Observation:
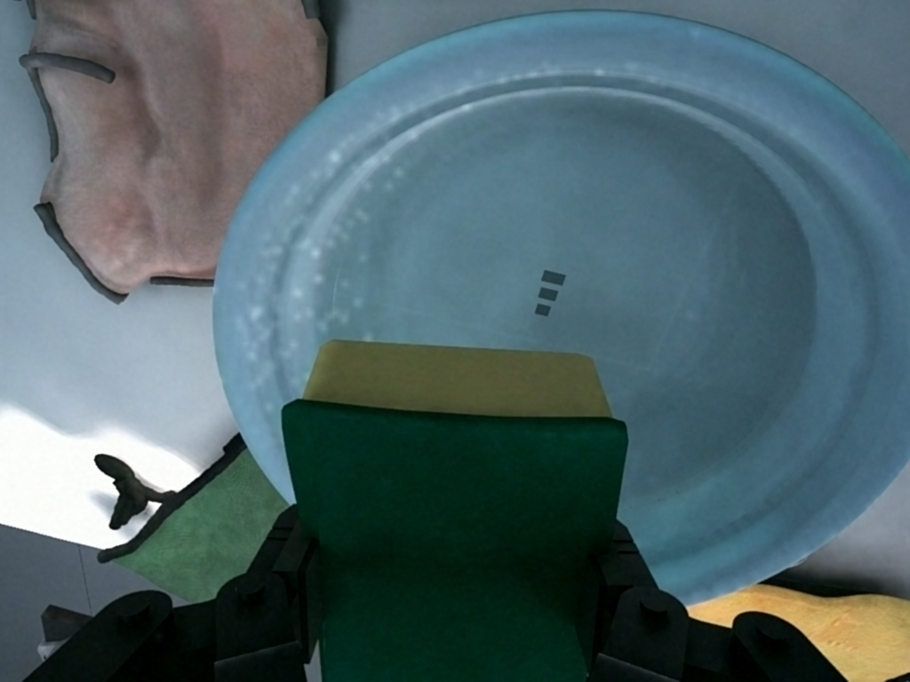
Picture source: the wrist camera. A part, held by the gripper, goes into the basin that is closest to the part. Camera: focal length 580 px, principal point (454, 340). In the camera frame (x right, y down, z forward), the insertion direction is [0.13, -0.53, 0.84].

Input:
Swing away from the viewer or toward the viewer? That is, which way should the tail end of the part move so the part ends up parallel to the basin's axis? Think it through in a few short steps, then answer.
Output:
Leading end at (454, 499)
30 mm back along its center line: (449, 593)
If it were straight, that would be at (437, 599)
The difference has a component of 6.6 px toward the viewer
At about 2.71 px/mm, that's 6.6 / 2.71 = 2.4 mm
Its tail end leans asin(2.4 / 30) = 5° that way, so its leading end points away from the viewer
Answer: away
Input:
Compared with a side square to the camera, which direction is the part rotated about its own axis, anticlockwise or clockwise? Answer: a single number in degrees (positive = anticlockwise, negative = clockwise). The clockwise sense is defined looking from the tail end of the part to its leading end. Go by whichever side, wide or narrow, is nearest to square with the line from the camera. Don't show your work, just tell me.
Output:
1
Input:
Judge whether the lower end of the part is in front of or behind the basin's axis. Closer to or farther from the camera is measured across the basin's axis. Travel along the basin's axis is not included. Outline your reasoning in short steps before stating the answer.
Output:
Leading end at (454, 499), basin at (548, 381)
Gap along the axis ≈ 80.6 mm
Pushed straight in, it lands at (481, 341)
Its miss has a component of 35.2 px toward the viewer
Scale that way ≈ 2.12 px/mm
Offset = 35.2 / 2.12 = 16.6 mm
Answer: in front
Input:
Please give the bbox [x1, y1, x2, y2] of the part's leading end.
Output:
[317, 337, 600, 622]
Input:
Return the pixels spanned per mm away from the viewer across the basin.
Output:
2.1
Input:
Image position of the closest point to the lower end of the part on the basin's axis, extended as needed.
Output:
(550, 550)
